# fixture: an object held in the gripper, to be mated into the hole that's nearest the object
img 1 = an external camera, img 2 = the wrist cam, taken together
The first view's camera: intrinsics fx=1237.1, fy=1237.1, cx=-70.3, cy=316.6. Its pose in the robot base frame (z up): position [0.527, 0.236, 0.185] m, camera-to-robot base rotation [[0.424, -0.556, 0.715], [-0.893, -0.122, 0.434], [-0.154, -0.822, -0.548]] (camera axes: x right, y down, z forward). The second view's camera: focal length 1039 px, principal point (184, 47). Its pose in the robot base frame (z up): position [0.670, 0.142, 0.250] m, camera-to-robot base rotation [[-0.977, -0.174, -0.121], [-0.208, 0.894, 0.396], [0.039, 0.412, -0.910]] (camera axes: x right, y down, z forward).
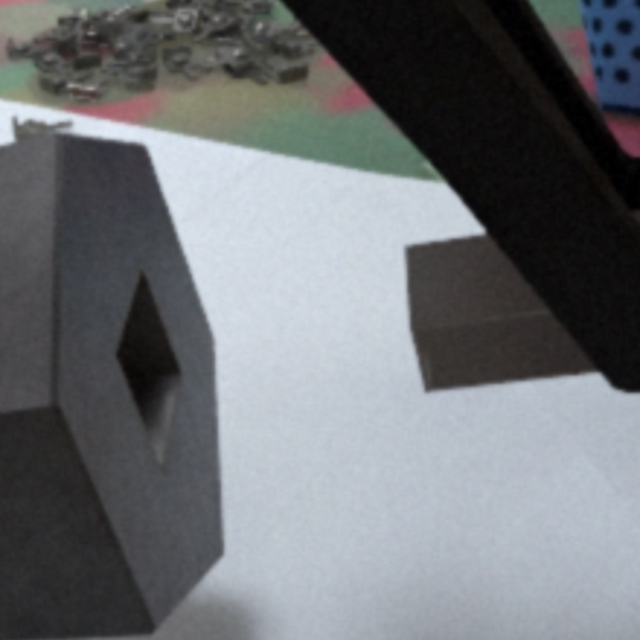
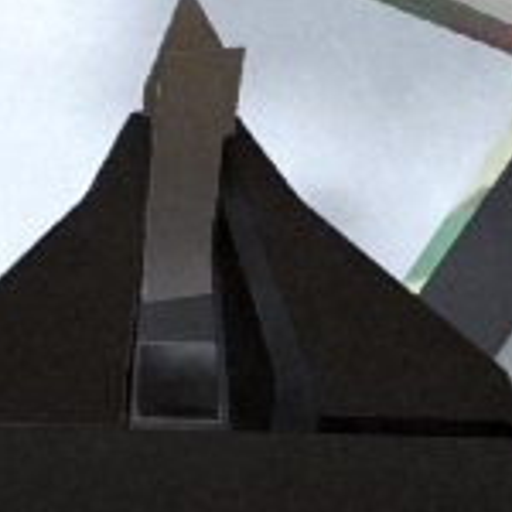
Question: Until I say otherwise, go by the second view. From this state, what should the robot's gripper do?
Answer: Turn the object 12° clockwise, as seen from its tail end. Shift the object 4 mm right. Then push it straight in.
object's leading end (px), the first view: (414, 318)
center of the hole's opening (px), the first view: (151, 364)
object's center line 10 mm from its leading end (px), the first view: (516, 304)
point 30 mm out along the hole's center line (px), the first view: (430, 321)
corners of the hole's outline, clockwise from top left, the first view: (142, 267), (181, 373), (160, 466), (116, 354)
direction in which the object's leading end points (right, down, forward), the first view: [-0.89, 0.14, 0.44]
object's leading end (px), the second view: (172, 274)
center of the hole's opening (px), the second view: (184, 380)
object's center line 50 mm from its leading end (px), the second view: (195, 41)
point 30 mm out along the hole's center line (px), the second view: (197, 278)
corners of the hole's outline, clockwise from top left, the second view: (138, 343), (227, 346), (232, 419), (137, 417)
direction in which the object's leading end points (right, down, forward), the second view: [-0.07, 0.79, 0.60]
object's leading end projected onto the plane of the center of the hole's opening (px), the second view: (162, 370)
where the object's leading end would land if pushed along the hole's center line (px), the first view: (161, 358)
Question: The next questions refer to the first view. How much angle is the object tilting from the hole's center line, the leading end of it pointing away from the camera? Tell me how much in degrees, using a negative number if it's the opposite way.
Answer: -1
